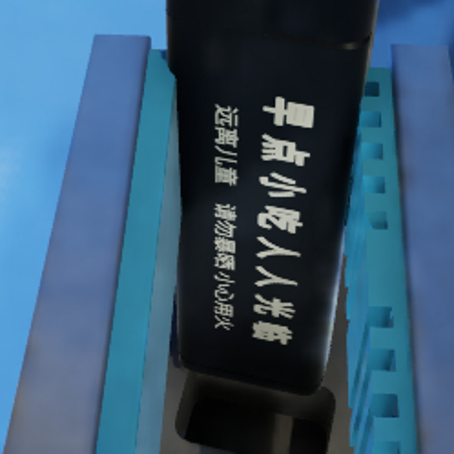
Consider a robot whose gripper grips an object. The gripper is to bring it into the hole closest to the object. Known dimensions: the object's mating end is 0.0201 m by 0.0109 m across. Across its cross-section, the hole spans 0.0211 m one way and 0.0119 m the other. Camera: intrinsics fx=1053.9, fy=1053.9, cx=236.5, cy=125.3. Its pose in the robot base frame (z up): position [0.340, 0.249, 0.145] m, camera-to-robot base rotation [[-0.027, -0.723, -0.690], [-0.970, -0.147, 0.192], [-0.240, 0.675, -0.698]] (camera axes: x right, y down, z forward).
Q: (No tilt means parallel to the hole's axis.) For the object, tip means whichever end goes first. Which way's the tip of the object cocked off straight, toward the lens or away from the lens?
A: Toward
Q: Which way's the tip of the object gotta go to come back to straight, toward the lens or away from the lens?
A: Away
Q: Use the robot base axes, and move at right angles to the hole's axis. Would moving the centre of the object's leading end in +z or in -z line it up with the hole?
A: +z
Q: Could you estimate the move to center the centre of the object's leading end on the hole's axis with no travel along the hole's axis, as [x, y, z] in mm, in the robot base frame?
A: [-1.7, -1.8, 7.0]
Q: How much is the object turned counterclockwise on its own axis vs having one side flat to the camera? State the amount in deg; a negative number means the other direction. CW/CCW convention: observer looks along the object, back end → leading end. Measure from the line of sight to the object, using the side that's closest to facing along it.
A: -10
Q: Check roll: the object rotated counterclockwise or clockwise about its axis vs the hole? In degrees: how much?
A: 0°
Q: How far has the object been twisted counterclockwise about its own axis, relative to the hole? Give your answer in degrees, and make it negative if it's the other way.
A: 0
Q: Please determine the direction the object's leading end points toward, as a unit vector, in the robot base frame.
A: [-1.00, 0.05, -0.01]
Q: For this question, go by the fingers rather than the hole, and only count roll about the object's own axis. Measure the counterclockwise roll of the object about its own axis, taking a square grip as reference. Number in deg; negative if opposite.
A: -11
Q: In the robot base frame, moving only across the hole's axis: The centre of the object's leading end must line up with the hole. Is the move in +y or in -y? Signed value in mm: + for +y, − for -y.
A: -1.8
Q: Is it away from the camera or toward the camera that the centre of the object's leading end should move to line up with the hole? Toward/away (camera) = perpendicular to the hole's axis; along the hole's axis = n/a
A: toward
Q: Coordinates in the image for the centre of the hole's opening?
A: (255, 413)
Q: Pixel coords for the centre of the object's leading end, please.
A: (254, 353)
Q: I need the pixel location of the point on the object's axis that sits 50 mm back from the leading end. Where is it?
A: (268, 89)
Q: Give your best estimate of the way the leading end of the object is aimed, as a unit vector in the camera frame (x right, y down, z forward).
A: [-0.02, 0.71, 0.70]
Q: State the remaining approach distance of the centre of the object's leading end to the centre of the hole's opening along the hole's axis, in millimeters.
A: 3.1 mm
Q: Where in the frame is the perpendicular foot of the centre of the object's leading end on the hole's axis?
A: (256, 405)
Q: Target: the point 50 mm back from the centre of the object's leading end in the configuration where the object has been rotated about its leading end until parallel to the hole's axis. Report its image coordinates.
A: (263, 170)
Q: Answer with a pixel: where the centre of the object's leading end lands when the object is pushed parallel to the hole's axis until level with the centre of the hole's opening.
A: (254, 361)
